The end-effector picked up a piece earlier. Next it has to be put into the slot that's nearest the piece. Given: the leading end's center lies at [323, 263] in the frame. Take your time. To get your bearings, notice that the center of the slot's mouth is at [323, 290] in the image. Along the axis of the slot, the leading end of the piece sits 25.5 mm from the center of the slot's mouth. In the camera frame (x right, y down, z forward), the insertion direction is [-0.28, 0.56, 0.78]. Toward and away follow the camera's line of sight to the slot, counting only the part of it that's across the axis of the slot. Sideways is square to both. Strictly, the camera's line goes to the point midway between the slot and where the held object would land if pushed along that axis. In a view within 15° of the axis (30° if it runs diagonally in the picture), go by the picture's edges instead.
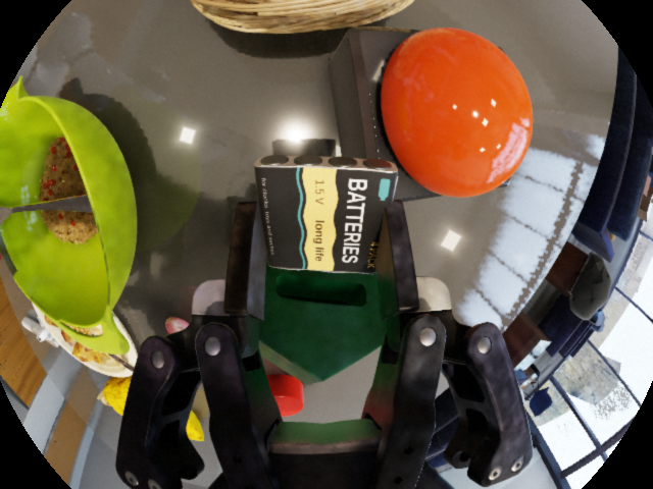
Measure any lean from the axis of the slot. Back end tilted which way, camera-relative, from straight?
Away from the camera.
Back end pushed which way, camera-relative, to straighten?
Toward the camera.
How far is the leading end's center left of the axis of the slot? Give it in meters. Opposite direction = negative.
0.0063
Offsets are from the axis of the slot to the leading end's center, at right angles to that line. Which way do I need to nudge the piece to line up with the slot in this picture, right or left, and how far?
Right, 6.3 mm
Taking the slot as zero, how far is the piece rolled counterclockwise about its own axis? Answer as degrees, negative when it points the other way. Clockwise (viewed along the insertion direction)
-6
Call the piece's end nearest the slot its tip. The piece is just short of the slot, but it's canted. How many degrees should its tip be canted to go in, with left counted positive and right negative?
+20°
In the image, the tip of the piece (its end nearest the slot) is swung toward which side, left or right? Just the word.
right
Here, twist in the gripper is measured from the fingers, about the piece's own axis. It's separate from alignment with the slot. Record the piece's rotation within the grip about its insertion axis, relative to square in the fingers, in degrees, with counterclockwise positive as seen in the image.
-5°
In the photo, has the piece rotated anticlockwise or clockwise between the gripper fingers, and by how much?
It has rotated 5° clockwise between the fingers.
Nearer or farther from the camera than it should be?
nearer
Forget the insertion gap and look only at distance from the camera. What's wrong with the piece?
Too close to the camera.
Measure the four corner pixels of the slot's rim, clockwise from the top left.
[277, 272], [365, 284], [367, 307], [274, 297]
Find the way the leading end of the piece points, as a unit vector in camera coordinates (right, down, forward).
[-0.02, 0.79, 0.61]
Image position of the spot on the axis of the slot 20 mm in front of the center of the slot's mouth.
[335, 271]
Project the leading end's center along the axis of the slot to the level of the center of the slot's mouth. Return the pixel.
[309, 289]
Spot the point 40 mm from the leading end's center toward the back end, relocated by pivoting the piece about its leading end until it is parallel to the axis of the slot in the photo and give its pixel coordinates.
[360, 191]
